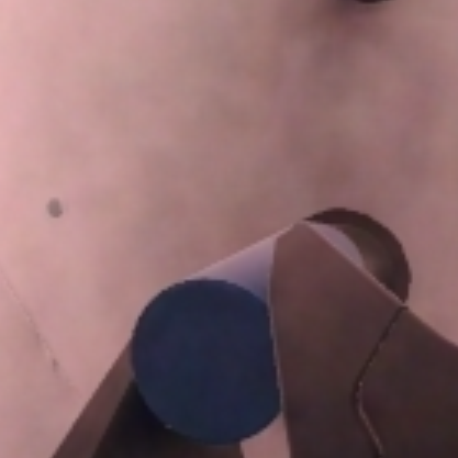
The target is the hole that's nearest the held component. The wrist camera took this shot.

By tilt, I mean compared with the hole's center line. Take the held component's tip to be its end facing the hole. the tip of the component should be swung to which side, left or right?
right
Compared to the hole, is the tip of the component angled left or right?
Left.
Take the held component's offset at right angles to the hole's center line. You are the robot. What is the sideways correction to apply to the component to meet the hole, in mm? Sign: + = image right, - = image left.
+2.3 mm
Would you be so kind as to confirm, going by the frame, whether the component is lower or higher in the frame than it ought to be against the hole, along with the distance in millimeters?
Higher, 2.1 mm
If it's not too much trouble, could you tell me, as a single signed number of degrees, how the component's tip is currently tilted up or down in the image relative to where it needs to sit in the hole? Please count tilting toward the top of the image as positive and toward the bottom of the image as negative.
-3°
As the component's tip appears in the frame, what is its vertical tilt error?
Tip tilted down
